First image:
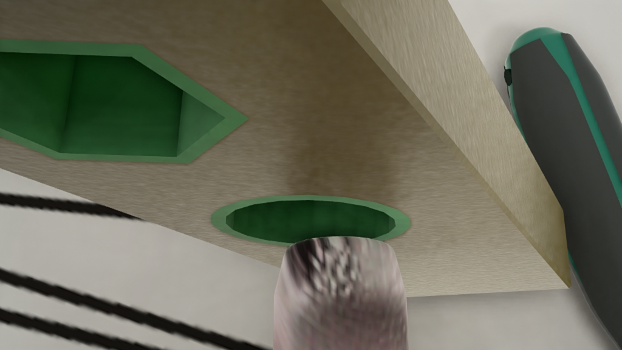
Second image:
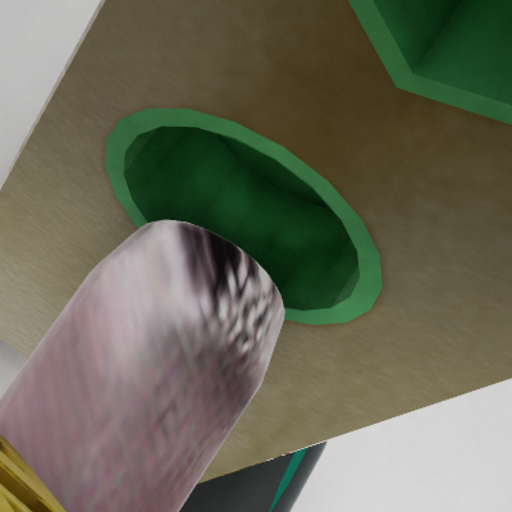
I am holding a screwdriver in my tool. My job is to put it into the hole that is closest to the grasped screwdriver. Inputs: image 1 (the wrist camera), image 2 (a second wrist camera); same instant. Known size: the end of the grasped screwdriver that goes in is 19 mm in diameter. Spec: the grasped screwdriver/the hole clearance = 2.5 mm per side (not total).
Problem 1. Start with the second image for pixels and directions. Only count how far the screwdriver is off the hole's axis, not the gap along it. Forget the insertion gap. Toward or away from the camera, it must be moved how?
Toward the camera
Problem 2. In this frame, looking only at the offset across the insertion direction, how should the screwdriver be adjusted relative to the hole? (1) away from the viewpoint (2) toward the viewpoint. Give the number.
2
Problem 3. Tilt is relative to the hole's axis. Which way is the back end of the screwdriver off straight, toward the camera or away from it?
Away from the camera, by 2°.
